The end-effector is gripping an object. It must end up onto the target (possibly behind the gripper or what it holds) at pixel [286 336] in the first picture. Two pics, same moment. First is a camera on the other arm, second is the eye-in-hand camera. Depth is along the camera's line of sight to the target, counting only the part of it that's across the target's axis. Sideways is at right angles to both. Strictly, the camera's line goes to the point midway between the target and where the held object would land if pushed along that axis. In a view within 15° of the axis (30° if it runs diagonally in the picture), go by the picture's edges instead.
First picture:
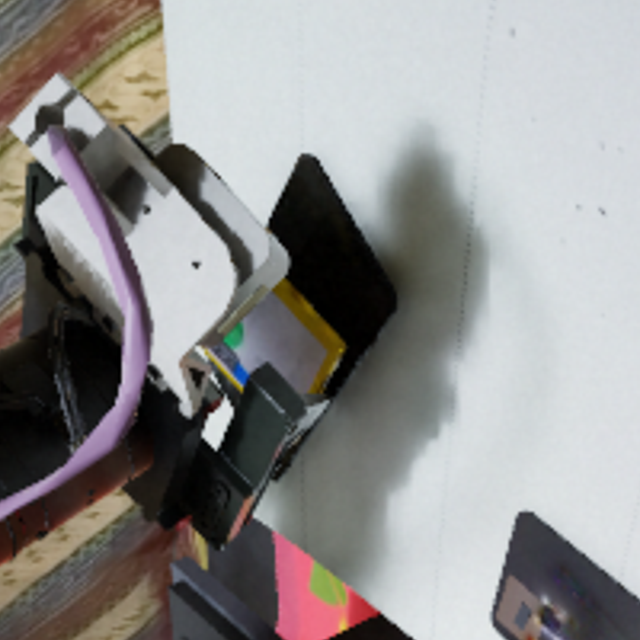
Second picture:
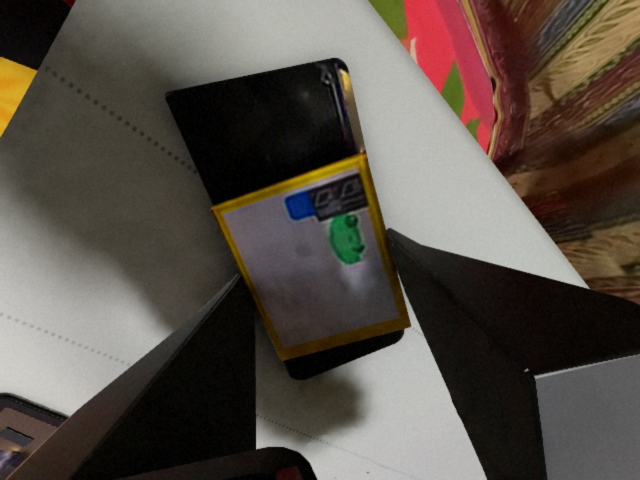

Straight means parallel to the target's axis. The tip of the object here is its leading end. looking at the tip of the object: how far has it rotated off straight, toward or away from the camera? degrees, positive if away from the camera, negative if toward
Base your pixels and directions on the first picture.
+2°
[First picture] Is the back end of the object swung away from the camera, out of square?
No
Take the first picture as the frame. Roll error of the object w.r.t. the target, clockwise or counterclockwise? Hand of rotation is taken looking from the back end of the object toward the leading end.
counterclockwise
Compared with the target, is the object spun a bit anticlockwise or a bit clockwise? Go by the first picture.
anticlockwise
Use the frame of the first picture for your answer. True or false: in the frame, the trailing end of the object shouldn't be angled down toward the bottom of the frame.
True
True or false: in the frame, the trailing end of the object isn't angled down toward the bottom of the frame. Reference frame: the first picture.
False
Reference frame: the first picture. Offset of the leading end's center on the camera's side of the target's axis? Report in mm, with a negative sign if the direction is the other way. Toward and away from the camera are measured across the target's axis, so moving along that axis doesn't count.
5.5
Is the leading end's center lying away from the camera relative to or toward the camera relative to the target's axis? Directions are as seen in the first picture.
toward
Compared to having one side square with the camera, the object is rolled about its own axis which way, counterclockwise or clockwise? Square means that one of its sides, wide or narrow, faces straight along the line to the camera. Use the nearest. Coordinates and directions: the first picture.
counterclockwise
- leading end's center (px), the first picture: [269, 340]
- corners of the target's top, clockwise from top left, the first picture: [302, 143], [397, 304], [275, 484], [200, 360]
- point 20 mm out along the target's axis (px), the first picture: [249, 346]
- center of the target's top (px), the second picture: [314, 246]
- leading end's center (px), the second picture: [317, 267]
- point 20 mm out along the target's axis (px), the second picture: [323, 261]
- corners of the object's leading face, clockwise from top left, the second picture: [212, 204], [364, 151], [410, 322], [282, 355]
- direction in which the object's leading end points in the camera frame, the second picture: [0.03, -0.31, 0.95]
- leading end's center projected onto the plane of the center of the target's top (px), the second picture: [312, 257]
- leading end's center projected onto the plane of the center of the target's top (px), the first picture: [293, 334]
